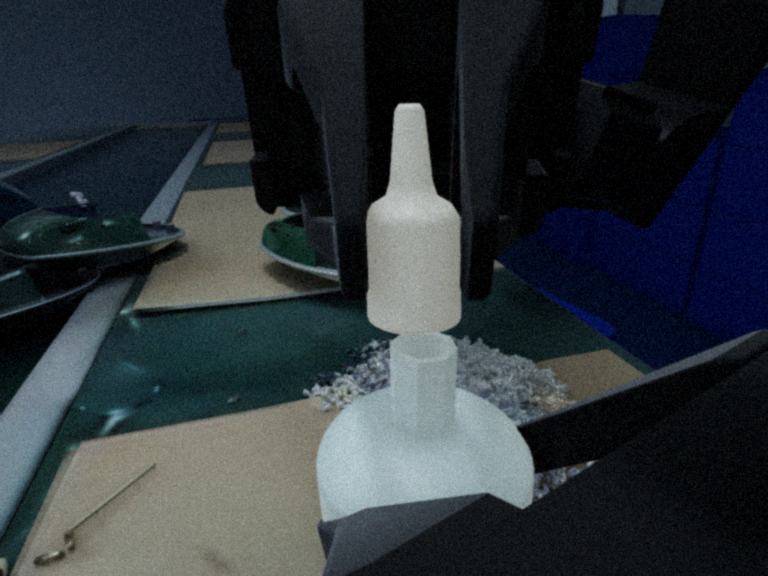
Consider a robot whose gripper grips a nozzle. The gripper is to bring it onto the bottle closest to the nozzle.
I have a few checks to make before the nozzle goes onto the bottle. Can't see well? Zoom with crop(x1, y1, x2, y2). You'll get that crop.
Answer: crop(250, 60, 640, 450)
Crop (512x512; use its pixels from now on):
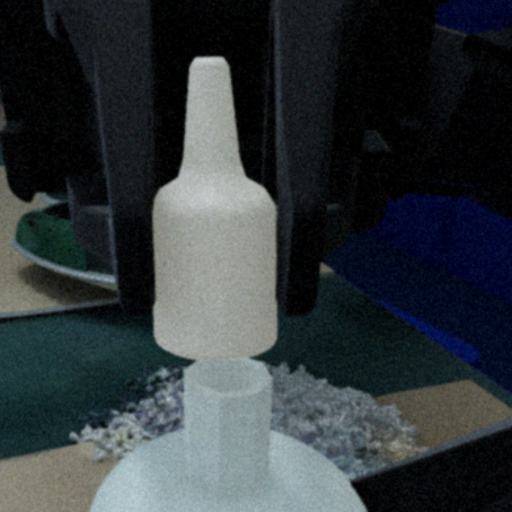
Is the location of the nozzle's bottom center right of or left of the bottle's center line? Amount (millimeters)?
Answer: 2 mm left
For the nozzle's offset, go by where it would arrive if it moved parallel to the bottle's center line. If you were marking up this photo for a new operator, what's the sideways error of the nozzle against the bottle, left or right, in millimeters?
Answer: Left, 2 mm
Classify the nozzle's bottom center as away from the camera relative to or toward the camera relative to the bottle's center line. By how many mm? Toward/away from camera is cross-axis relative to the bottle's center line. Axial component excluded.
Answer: 2 mm toward
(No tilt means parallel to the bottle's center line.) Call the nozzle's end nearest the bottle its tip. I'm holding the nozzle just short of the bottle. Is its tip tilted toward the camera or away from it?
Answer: Toward the camera.
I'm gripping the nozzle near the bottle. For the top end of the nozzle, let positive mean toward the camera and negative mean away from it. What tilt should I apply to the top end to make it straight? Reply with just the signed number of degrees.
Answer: 2
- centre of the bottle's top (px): (227, 374)
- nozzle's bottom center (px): (215, 333)
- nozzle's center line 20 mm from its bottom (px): (216, 191)
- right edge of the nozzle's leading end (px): (277, 334)
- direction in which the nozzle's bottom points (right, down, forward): [0.02, 0.93, 0.36]
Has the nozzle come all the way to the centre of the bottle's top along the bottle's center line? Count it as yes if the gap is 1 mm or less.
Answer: no
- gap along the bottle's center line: 8 mm
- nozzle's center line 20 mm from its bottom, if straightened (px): (213, 192)
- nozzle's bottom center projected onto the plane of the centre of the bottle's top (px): (215, 380)
